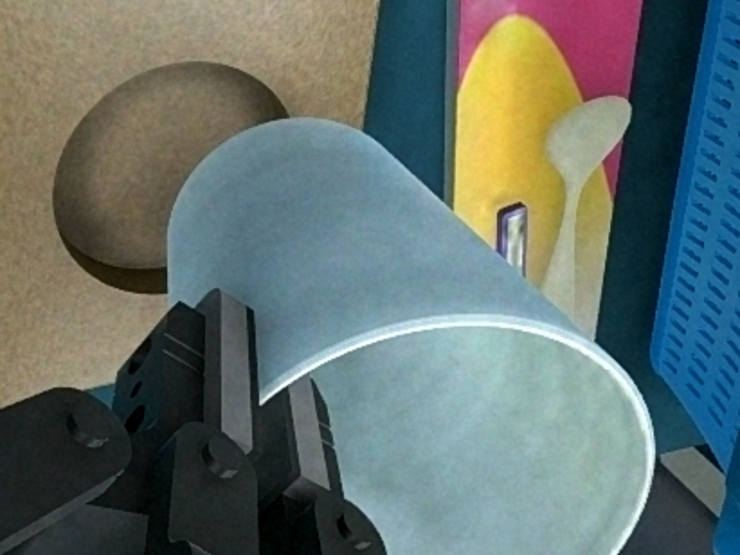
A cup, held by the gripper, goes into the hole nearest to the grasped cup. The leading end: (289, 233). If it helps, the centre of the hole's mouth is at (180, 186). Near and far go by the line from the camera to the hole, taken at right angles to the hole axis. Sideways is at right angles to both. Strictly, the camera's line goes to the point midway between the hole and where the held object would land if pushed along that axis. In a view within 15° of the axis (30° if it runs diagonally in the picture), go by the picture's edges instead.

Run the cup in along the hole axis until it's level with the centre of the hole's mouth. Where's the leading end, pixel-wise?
(243, 178)

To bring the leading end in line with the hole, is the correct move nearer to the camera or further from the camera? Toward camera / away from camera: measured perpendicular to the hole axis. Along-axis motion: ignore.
nearer

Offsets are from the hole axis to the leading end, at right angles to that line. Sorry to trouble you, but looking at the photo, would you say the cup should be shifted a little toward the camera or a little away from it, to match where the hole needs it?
toward

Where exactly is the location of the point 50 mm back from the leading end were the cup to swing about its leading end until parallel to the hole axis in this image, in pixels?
(386, 350)

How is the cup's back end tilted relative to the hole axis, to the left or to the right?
left

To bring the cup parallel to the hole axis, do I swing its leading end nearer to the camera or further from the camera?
nearer

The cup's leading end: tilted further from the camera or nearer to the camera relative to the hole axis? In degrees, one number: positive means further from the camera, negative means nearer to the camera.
11

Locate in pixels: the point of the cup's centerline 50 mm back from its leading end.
(338, 342)

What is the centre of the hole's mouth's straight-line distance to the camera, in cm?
25.7 cm

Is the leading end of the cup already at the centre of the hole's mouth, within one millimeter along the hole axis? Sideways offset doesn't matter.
no
